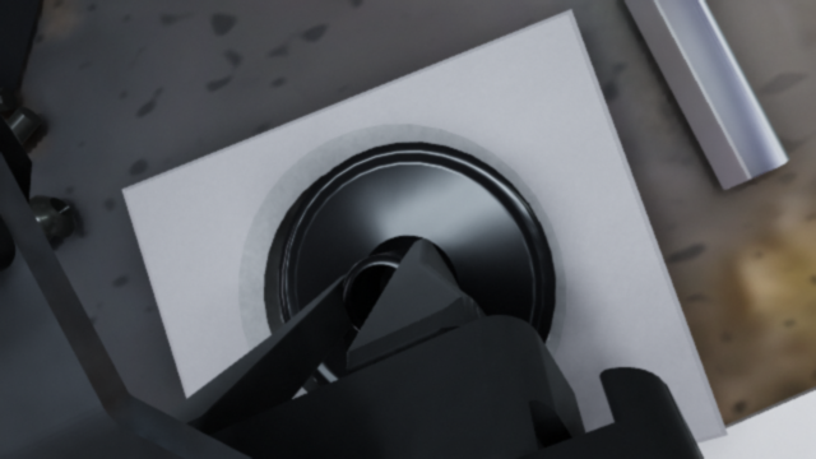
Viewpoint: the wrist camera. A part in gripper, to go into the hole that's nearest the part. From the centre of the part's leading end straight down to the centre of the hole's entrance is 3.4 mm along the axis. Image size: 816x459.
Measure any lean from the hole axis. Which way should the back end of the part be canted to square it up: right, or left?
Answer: It should be canted right.
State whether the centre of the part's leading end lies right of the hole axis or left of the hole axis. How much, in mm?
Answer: Right, 5.6 mm
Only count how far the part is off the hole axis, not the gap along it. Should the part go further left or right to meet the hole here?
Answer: left
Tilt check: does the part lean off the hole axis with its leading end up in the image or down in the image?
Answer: Up
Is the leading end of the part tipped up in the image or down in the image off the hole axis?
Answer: Up
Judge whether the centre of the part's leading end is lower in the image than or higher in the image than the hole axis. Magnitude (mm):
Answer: Higher, 2.2 mm
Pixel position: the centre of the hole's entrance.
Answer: (394, 291)
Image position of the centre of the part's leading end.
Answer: (412, 284)
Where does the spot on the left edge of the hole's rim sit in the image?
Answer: (263, 289)
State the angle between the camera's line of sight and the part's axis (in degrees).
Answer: 16.9°
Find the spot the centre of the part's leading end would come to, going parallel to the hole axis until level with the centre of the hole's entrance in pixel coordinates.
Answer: (414, 283)
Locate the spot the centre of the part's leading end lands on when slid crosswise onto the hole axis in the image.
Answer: (391, 292)
